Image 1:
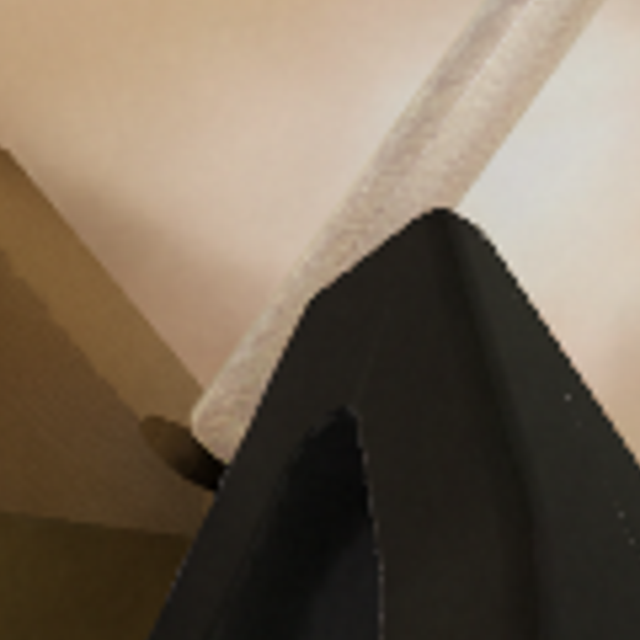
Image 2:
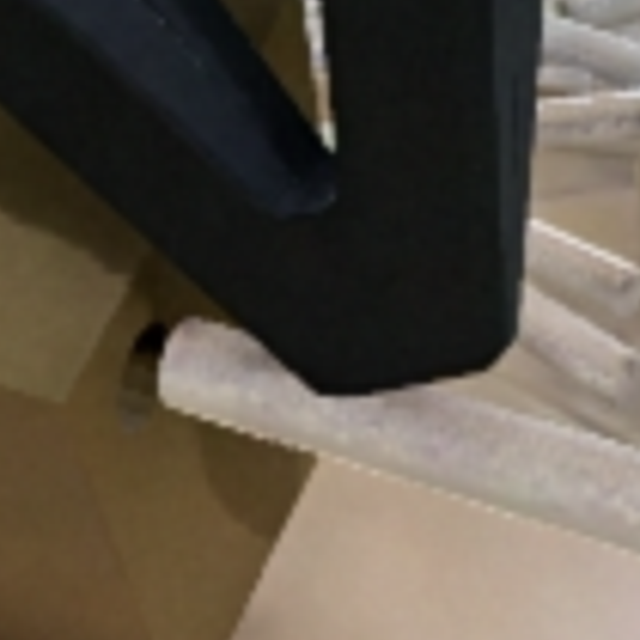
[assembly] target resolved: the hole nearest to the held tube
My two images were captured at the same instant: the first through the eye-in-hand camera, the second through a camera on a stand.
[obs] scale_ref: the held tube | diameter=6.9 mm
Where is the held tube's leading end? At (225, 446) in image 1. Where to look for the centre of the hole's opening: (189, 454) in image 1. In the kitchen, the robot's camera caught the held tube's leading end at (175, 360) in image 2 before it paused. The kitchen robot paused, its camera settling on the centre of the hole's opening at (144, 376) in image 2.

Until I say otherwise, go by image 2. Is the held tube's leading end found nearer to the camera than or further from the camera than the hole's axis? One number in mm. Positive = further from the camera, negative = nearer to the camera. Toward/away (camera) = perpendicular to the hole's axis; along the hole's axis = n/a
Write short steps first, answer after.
Image 2: leading end at (175, 360), hole at (144, 376)
Image 1: leading end at (225, 446), hole at (189, 454)
Let g be the gap along the axis, d the offset away from image 2's camera, and s the offset downward in image 2
s ≈ -1.8 mm
In image 2 it looks 1.9 mm out along the axis: 0.92 g + 0.38 d = 1.9
In image 1 it looks 1.7 mm across the axis (right is positive): -0.99 d + 0.11 s = 1.7
Solving: g = 2.9 mm, d = -1.9 mm
Final answer: -1.9
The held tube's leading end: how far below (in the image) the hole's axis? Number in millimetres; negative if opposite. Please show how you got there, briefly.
Leading end at (175, 360), hole at (144, 376)
Gap along the axis ≈ 2.8 mm
Pushed straight in, it lands at (141, 350)
Its miss has a component of 24.3 px toward the top of the picture
Scale that way ≈ 13.37 px/mm
Offset = 24.3 / 13.37 = 1.8 mm
Final answer: -1.8
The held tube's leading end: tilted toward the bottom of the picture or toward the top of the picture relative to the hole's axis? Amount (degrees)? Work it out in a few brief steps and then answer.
Leading end at (175, 360)
30 mm back along its center line: (568, 480)
If it were straight, that would be at (570, 471)
The difference has a component of 10.0 px toward the bottom of the picture
At about 14.79 px/mm, that's 10.0 / 14.79 = 0.7 mm
Its tail end leans asin(0.7 / 30) = 1° that way, so its leading end points toward the top of the picture
Final answer: 1° up
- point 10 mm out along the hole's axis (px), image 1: (268, 346)
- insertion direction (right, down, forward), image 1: [-0.57, 0.80, 0.16]
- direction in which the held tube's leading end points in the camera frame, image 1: [-0.57, 0.81, 0.14]
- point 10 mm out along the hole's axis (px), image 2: (264, 411)
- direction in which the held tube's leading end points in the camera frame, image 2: [-0.87, -0.32, 0.38]
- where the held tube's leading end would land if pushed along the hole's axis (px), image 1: (202, 477)
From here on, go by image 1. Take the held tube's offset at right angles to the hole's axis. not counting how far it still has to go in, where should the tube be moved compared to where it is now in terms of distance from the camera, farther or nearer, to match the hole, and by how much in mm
farther, 2.0 mm
